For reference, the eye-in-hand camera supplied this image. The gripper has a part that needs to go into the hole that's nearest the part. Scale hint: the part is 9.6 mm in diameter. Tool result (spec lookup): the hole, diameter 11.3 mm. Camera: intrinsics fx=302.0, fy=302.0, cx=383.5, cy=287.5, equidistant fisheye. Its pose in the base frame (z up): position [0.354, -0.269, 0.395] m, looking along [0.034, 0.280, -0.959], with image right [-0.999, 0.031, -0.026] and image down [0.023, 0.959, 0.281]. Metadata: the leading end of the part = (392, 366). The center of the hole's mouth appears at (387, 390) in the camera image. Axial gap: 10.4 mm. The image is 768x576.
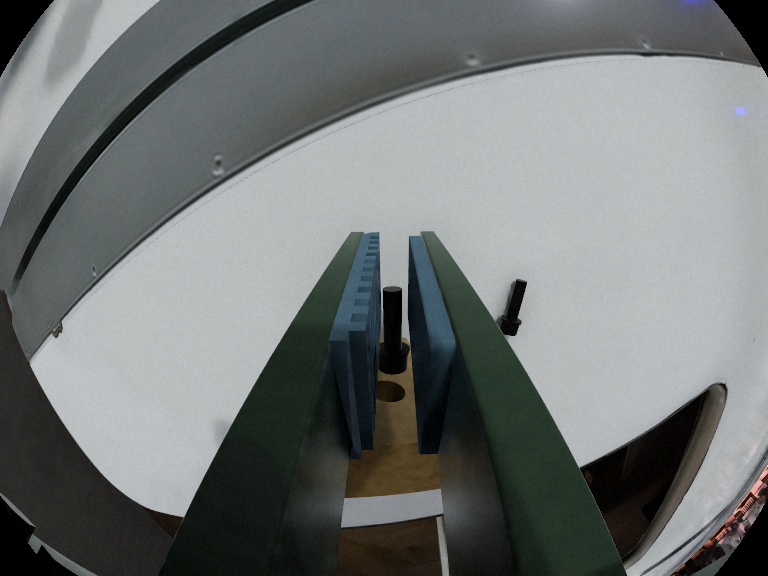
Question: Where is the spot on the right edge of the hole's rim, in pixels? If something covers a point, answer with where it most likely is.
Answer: (405, 394)

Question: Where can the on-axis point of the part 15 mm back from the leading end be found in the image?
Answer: (392, 318)

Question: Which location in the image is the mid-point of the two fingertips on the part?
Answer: (392, 276)

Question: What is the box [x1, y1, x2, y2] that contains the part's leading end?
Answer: [378, 359, 407, 374]

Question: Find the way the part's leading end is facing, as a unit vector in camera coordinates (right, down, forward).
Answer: [0.01, 0.96, 0.28]

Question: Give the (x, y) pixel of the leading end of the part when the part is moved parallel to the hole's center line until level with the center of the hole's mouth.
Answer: (387, 395)

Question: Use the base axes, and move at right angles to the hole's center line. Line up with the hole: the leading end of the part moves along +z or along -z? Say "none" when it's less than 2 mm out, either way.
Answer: -z

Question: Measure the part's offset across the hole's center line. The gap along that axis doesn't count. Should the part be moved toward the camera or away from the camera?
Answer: away from the camera

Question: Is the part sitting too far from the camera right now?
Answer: No

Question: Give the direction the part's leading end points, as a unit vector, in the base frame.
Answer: [0.02, 1.00, 0.00]

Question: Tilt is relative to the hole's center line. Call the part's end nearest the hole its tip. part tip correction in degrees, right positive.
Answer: -9

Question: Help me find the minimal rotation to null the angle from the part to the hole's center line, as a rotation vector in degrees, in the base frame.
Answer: [0, 0, -9]

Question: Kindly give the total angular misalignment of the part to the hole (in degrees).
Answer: 9
